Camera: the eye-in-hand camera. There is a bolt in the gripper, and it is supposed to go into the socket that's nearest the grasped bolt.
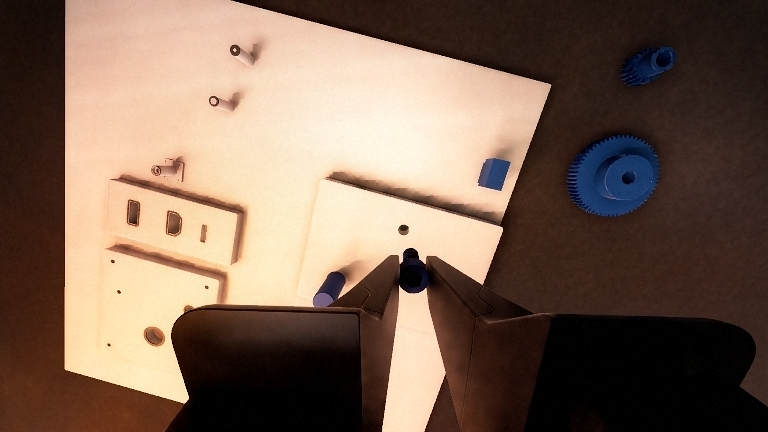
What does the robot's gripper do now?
Shift the bolt 2.2 mm to the left and 5.2 mm toward the bottom of the picture. Then guide it straight in.
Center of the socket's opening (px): (403, 229)
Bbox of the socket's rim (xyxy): [398, 224, 409, 235]
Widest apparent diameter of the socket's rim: 11 px
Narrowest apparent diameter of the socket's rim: 11 px
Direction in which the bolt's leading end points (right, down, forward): [0.06, -0.19, 0.98]
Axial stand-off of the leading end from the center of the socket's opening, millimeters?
Unclear when looking along the axis: probably 65 to 86 mm. A side view would settle it.
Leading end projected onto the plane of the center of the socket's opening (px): (406, 223)
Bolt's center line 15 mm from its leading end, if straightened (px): (411, 266)
